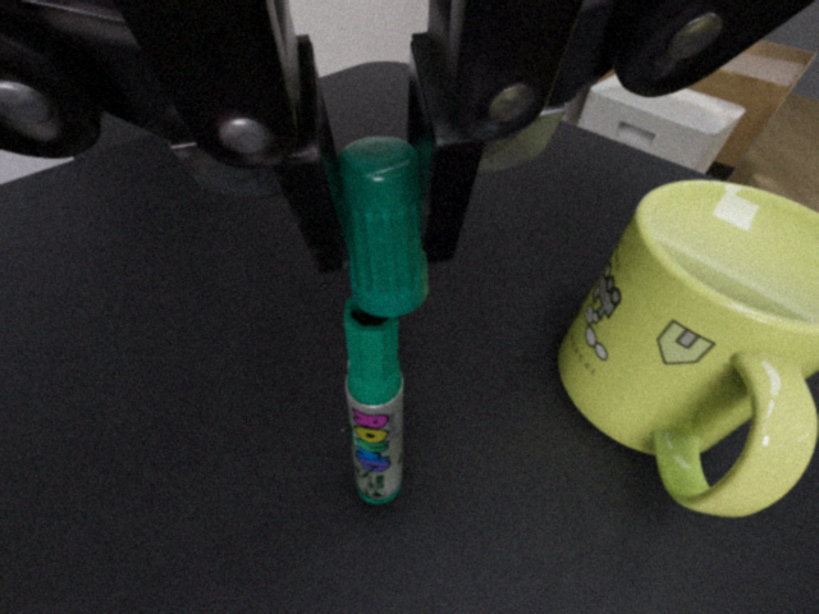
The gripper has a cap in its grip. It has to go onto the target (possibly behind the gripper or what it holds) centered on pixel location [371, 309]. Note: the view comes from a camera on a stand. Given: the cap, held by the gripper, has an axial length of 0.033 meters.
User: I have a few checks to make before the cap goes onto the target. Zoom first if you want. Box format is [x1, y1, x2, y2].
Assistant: [260, 100, 590, 430]
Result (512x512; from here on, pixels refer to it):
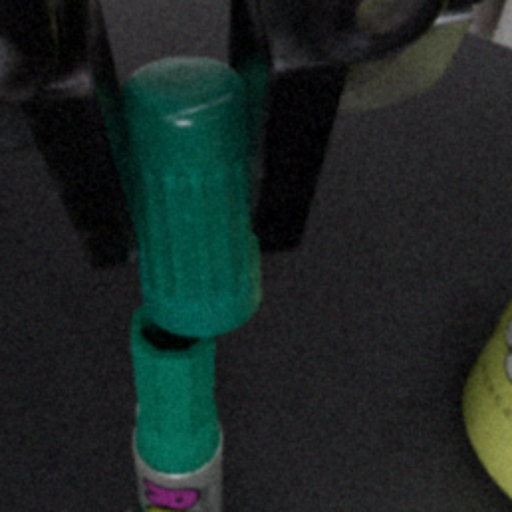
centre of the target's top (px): (173, 325)
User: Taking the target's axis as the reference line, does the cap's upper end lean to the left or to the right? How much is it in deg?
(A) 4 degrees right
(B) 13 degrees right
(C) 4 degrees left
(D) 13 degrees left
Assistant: C
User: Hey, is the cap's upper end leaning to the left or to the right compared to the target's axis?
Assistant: left
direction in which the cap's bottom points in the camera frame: [0.03, 0.70, 0.71]
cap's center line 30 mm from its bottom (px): (185, 101)
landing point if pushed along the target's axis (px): (203, 310)
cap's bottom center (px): (203, 295)
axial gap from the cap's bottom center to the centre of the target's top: 3 mm
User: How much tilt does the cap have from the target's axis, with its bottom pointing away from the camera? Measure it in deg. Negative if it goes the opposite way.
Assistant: -4
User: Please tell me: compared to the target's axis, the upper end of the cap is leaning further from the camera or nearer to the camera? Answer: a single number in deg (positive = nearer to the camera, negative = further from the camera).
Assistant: -4
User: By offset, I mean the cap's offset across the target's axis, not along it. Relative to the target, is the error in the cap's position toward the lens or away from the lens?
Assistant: Away from the lens
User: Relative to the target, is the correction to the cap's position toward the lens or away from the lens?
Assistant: Toward the lens
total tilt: 6 degrees
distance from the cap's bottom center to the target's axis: 5 mm
